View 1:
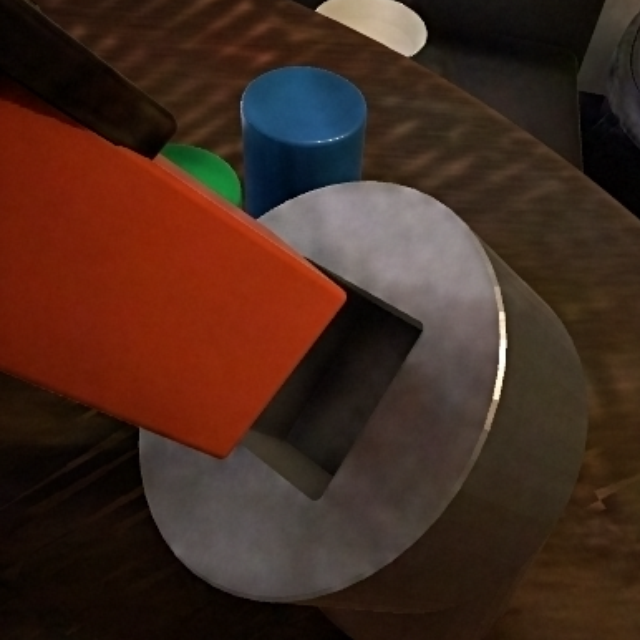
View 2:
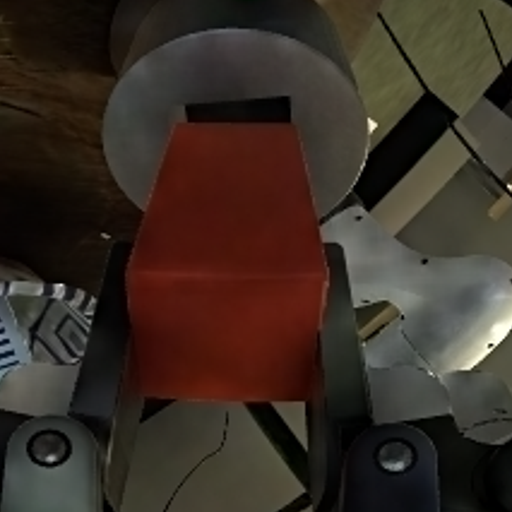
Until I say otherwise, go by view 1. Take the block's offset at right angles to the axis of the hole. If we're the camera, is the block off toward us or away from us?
away from us
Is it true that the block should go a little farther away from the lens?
No
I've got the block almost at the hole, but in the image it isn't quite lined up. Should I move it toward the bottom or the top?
bottom
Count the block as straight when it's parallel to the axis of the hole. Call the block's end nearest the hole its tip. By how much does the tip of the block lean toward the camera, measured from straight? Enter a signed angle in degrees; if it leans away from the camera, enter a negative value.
12°
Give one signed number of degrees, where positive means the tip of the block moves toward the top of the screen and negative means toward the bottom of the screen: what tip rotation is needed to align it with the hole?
2
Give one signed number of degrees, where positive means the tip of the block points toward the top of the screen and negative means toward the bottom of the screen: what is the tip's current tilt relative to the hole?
-2
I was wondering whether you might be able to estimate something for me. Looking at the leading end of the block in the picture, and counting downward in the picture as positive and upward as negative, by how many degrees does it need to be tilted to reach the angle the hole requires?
-2°
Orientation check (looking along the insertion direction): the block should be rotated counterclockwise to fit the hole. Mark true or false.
True
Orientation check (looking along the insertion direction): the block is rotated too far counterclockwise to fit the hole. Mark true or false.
False
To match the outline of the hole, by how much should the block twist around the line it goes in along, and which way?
Anticlockwise, 6°.
